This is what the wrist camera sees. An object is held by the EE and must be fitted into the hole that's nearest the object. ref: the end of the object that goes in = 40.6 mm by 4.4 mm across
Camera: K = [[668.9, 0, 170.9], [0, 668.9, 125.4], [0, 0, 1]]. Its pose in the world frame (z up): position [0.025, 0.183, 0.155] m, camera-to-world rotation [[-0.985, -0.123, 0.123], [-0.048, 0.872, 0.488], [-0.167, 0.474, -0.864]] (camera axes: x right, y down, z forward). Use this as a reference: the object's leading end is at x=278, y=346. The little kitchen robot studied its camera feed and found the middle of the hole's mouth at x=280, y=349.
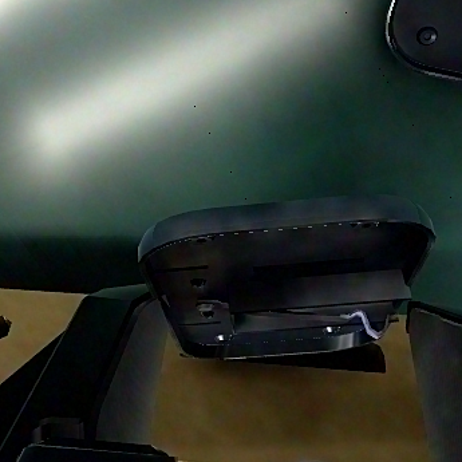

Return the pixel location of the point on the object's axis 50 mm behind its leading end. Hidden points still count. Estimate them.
x=281, y=265
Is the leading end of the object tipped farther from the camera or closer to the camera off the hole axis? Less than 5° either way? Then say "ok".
Farther
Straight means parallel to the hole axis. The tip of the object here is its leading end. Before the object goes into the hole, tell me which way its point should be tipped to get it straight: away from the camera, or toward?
Toward
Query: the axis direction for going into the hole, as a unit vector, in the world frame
[-0.11, 0.96, -0.27]
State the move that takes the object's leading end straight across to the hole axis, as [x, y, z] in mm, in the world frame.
[-0.5, 0.0, 0.2]
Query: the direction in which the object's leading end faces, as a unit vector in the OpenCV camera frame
[0.13, 0.52, 0.84]
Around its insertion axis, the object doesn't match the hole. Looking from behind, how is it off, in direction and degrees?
Counter-clockwise by 9°
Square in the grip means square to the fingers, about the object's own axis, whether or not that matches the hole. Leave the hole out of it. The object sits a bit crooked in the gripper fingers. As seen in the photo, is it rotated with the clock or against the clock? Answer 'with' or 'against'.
against
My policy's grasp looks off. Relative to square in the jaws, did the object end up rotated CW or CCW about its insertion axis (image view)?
CCW
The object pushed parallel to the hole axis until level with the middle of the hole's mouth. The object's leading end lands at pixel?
x=278, y=348
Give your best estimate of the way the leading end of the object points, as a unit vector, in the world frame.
[-0.08, 0.86, -0.50]
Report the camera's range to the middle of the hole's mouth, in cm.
15.3 cm
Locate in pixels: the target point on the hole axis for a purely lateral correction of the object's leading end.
x=280, y=347
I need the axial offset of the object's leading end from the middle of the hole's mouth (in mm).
1 mm
